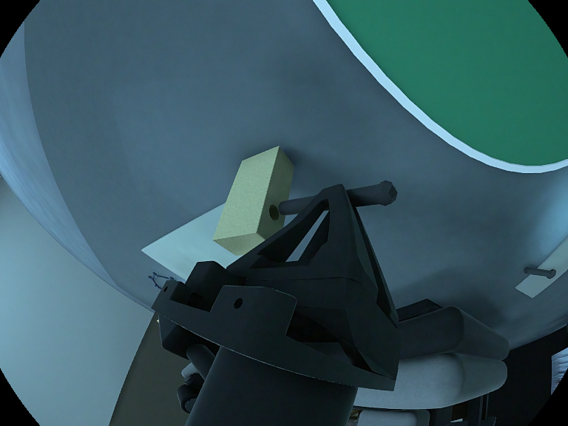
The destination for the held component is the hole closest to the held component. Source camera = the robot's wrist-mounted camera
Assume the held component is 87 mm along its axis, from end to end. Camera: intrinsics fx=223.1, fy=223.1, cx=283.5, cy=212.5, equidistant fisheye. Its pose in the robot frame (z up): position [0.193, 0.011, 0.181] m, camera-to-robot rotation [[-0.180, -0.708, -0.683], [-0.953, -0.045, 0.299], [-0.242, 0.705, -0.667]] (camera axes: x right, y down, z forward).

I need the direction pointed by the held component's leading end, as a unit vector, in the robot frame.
[-0.44, 0.86, -0.26]
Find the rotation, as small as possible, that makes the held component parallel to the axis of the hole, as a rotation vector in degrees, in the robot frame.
[14, 5, -8]
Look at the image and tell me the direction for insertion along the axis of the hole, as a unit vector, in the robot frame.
[-0.32, 0.95, 0.00]
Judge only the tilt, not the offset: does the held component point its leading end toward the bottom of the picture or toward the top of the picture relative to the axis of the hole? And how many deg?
up, 3.0°
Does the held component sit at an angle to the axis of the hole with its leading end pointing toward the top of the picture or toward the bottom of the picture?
up
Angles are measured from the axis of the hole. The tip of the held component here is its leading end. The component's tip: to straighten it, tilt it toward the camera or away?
Toward, by 17.0°.
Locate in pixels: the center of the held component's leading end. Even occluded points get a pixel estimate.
(283, 208)
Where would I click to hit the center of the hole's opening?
(274, 212)
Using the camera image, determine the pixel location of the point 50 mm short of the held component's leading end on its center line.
(339, 199)
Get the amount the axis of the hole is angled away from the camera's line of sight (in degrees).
57.3°
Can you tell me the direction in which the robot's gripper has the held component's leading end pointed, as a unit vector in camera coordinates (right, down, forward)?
[-0.68, 0.09, 0.73]
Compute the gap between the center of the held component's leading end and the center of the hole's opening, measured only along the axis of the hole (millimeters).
8.0 mm
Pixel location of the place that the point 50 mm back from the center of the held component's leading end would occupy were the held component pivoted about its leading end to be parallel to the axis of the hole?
(347, 193)
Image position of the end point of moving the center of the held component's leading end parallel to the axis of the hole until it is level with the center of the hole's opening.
(275, 210)
